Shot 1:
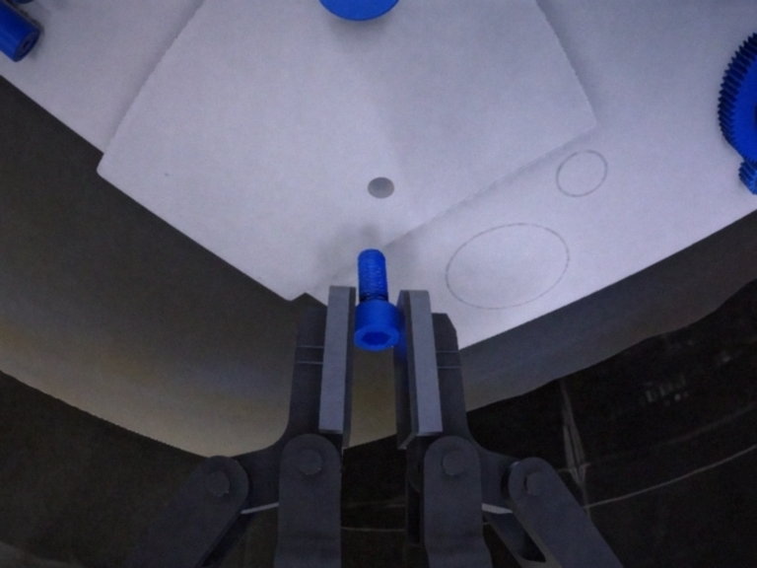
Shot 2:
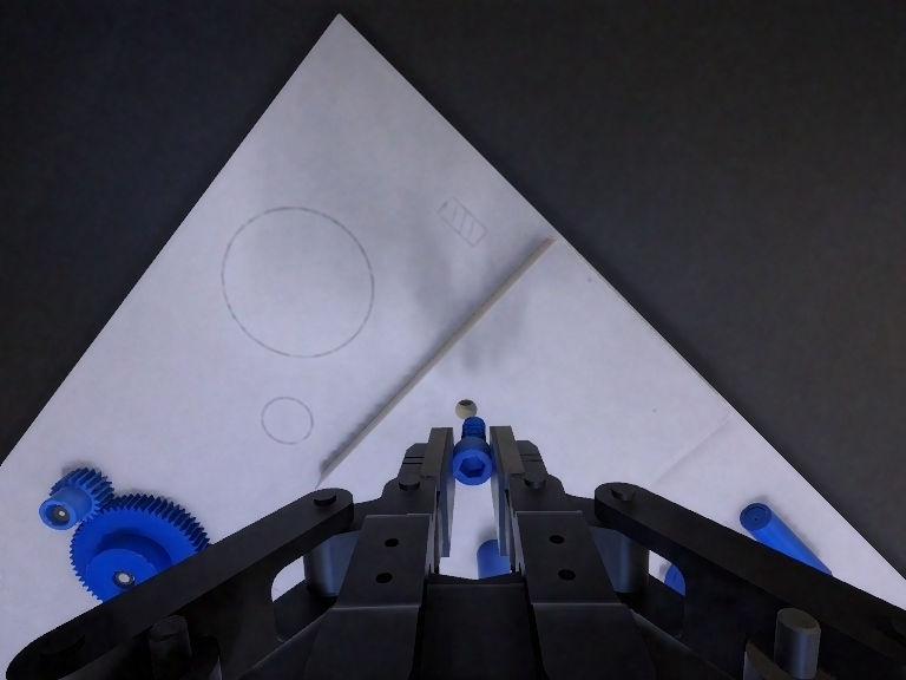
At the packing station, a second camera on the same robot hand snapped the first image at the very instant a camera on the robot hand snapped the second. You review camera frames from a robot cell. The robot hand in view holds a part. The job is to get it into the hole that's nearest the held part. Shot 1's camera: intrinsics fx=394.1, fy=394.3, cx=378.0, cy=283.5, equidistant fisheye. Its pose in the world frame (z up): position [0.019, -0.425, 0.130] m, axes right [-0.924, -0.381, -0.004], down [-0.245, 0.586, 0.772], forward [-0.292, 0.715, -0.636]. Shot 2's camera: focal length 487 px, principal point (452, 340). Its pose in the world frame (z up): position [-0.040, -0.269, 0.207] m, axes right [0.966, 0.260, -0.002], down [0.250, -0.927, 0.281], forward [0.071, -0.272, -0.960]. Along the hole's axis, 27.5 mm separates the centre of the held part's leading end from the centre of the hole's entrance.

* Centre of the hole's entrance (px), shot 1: (381, 188)
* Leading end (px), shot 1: (371, 258)
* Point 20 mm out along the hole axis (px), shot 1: (381, 227)
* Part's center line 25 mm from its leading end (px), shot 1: (376, 328)
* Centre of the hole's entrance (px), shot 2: (466, 409)
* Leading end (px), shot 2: (474, 426)
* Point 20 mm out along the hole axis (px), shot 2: (467, 432)
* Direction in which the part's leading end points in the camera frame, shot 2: [0.07, -0.28, 0.96]
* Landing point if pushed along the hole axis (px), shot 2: (471, 396)
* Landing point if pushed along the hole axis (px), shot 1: (372, 201)
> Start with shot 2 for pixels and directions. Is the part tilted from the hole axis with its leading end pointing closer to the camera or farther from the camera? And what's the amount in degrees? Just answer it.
Farther, 1°
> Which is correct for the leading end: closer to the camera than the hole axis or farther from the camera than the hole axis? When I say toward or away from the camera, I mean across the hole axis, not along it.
Closer
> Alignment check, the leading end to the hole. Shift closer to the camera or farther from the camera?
Farther
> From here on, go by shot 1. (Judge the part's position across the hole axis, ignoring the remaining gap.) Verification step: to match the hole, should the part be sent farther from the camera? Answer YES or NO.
NO
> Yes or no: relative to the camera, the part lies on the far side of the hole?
Yes
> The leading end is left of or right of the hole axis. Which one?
Left
